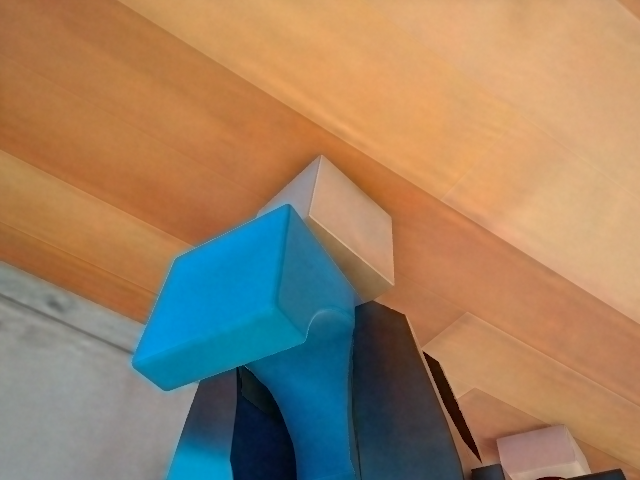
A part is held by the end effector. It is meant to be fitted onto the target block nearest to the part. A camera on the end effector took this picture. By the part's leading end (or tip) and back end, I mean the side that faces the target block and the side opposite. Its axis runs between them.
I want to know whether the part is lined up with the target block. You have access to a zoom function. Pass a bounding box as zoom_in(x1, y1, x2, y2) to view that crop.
zoom_in(150, 130, 470, 450)
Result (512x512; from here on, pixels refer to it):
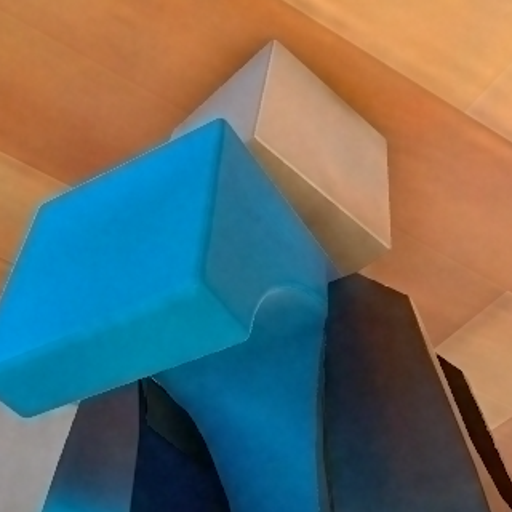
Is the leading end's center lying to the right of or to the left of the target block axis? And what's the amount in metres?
left, 0.0003 m
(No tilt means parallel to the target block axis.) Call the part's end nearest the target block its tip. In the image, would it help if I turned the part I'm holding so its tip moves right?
Yes
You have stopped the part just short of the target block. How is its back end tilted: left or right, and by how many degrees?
Right, 3°
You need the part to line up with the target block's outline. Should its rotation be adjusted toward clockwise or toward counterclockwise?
It should be adjusted toward counterclockwise.
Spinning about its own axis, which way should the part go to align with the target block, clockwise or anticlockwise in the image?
It should go anticlockwise.
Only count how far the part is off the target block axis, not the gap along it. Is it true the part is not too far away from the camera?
No
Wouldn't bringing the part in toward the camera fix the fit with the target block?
Yes
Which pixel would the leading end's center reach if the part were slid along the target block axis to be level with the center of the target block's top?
(256, 257)
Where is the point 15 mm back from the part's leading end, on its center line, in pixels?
(242, 385)
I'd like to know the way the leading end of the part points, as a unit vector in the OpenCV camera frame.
[0.04, -0.62, 0.79]
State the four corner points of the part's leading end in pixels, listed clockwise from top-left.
(38, 202), (223, 111), (423, 381), (267, 428)
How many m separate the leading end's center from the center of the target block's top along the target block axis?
0.0092 m
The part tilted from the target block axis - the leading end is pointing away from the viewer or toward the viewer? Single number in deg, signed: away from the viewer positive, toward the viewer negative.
0
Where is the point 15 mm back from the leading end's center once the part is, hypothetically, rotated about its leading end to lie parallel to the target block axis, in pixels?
(235, 384)
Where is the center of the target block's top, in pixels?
(260, 244)
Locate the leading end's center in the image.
(249, 300)
